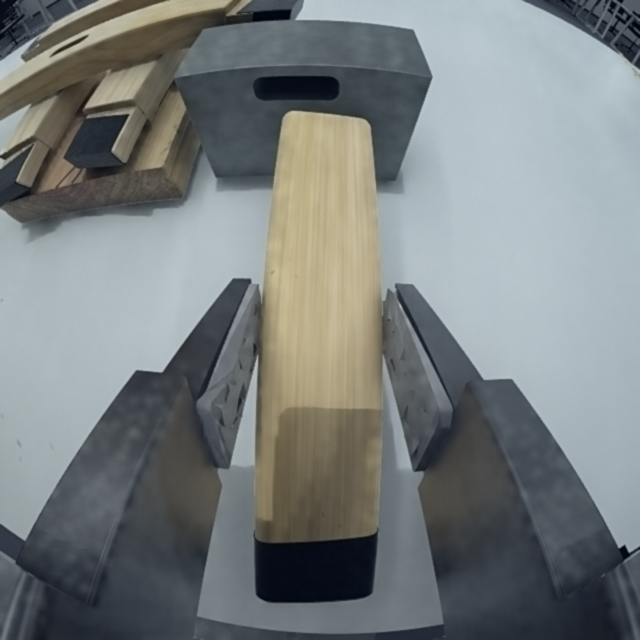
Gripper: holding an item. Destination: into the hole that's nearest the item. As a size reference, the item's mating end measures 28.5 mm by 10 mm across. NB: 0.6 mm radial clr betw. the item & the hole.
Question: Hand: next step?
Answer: Roll the item 6° counterclockwise, as seen from its tail end. Shift the item 11 mm left and 4 mm closer to the camera. Then slide it straight in.
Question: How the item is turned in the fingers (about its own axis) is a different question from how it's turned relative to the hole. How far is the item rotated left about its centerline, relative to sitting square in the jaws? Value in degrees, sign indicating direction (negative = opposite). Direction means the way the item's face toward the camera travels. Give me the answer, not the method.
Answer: -5
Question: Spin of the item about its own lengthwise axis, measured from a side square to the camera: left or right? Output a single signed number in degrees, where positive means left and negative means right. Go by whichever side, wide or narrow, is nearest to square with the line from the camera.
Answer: -7
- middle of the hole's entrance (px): (296, 88)
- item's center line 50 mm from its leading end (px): (323, 257)
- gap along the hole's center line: 14 mm
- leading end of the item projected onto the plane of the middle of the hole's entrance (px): (327, 98)
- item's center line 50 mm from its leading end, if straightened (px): (322, 257)
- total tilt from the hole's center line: 1°
